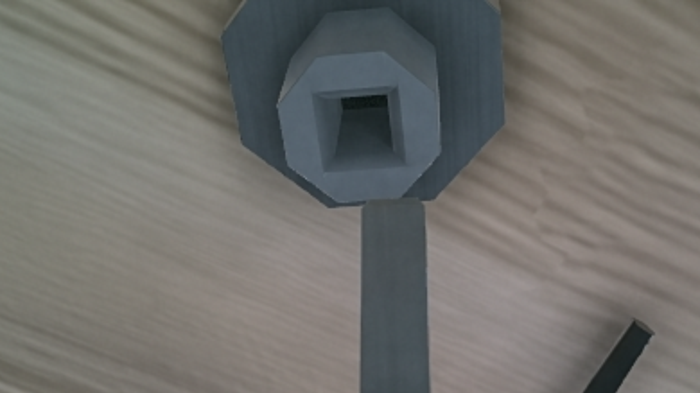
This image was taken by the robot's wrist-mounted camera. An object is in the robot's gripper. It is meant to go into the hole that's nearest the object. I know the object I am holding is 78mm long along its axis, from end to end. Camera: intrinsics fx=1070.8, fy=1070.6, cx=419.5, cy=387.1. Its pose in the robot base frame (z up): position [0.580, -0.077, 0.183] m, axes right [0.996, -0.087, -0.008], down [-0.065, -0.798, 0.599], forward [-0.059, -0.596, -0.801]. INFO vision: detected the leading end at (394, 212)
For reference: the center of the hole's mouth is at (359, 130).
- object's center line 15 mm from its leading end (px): (395, 314)
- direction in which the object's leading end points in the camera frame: [-0.02, -0.87, 0.50]
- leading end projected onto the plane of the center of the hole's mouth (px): (401, 98)
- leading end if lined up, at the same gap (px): (344, 248)
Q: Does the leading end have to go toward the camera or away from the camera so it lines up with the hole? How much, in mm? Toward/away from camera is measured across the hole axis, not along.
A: 5.7 mm away
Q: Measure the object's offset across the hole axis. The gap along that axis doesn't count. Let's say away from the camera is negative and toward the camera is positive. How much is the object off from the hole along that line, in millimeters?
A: +5.7 mm
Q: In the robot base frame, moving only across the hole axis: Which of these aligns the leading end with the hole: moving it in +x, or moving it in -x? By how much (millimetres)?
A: 6.8 mm -x
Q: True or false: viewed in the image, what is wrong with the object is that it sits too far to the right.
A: True
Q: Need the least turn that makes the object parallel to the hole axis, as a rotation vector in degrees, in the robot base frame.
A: [-23, 0, 0]
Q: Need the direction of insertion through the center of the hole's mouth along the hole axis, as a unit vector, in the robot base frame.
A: [0.00, 0.00, -1.00]
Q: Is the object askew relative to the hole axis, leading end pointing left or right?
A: left
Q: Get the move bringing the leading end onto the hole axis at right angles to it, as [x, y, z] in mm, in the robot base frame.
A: [-6.8, -4.4, 0.0]
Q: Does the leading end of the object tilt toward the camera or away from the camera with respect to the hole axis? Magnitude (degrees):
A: 23 degrees toward
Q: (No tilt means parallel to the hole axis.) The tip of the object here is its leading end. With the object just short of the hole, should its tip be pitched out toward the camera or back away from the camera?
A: Back away from the camera
